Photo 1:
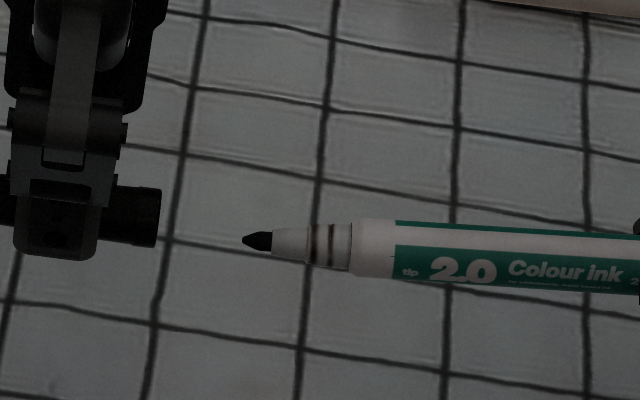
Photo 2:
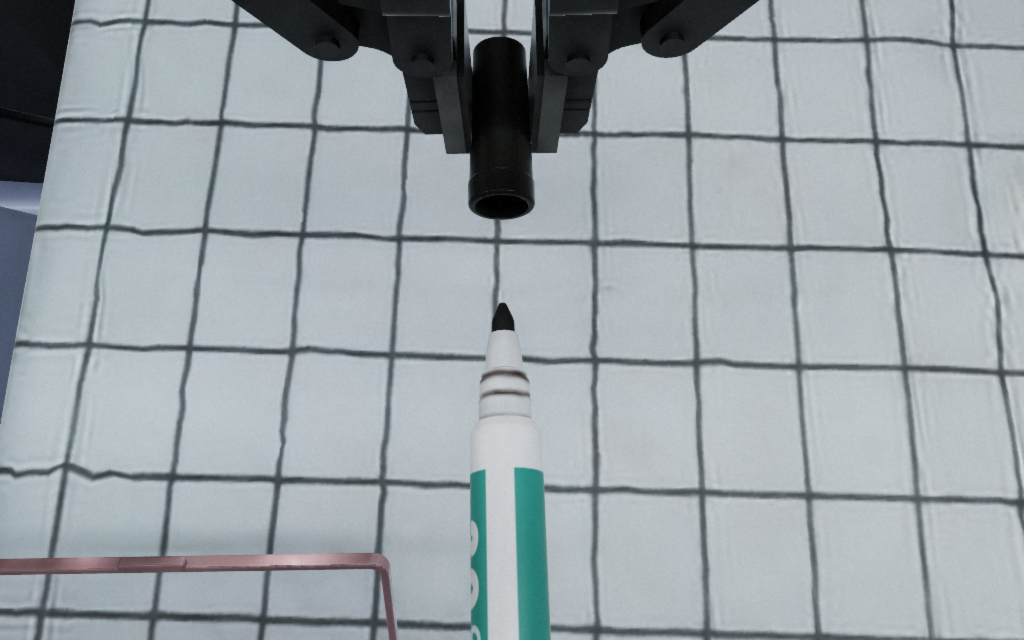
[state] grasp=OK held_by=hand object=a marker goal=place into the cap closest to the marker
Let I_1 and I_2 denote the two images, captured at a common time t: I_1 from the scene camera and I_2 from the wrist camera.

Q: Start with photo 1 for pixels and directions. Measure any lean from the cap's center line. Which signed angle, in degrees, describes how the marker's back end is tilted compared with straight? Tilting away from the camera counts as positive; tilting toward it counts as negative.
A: -3°

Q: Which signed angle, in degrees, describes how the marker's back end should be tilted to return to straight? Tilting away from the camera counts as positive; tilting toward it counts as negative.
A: +3°

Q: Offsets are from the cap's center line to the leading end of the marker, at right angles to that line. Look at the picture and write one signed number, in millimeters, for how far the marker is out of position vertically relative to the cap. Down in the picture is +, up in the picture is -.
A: +3 mm

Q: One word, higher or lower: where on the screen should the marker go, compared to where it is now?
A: higher

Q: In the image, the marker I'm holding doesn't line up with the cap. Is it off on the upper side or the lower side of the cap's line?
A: lower

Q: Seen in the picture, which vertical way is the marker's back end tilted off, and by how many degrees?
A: Up, 3°

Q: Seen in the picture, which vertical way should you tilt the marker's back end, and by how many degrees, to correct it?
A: Down, 3°

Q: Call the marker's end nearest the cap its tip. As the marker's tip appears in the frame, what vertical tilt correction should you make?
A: Tip tilted up

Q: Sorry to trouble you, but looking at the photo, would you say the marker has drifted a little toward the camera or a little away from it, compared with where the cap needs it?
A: away
